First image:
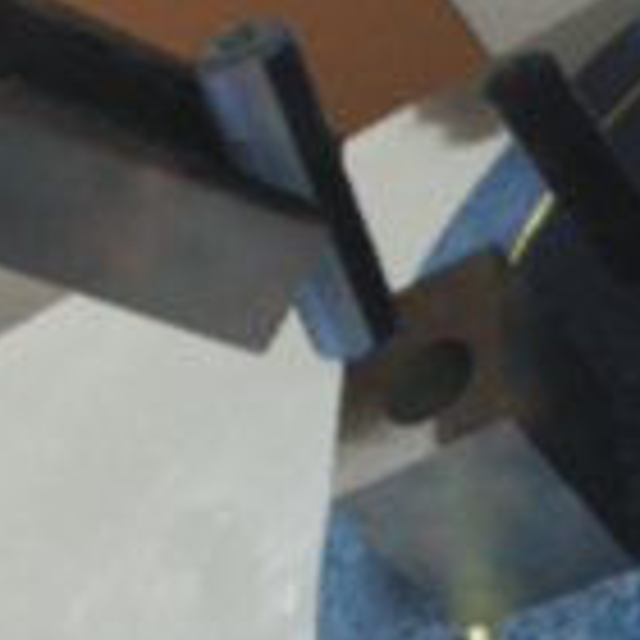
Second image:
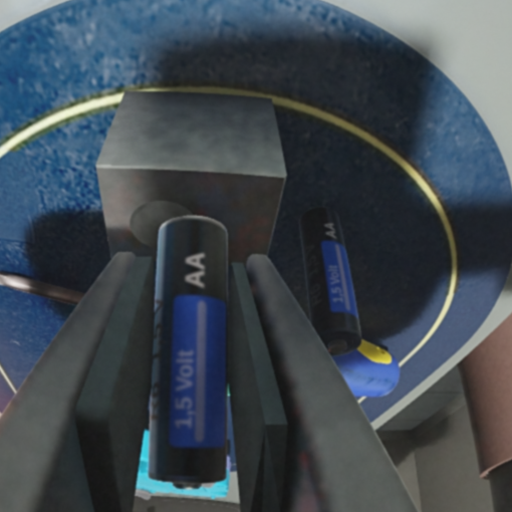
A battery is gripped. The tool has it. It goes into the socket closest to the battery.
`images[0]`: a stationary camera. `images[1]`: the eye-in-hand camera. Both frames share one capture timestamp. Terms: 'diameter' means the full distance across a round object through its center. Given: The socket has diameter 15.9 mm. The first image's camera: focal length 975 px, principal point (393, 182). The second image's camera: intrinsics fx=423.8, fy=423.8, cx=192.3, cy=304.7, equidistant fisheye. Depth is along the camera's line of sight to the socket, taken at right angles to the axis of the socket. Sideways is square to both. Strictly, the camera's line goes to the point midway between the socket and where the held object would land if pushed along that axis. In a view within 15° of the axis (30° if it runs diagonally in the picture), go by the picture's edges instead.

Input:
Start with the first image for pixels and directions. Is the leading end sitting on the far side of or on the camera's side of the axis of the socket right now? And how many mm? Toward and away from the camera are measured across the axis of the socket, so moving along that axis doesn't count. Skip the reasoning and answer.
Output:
9.8 mm to the far side
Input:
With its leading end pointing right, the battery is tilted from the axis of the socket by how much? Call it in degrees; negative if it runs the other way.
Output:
-16
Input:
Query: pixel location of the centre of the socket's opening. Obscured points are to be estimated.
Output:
(428, 381)
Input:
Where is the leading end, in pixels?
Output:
(357, 333)
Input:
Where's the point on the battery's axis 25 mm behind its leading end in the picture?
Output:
(301, 196)
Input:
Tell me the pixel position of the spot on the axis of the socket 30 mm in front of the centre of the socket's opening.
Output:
(303, 240)
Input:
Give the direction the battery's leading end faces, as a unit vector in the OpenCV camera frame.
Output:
[0.29, 0.83, 0.47]
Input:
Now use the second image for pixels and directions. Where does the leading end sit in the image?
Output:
(193, 230)
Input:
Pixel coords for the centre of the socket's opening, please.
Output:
(163, 226)
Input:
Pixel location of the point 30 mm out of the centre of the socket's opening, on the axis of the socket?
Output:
(148, 338)
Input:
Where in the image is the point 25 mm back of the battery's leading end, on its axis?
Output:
(190, 350)
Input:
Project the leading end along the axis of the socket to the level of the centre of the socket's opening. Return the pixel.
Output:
(195, 204)
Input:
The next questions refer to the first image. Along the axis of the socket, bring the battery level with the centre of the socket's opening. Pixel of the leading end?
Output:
(388, 367)
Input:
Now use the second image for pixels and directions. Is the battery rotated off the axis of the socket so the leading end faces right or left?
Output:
left
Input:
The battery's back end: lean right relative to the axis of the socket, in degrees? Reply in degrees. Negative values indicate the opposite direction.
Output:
+3
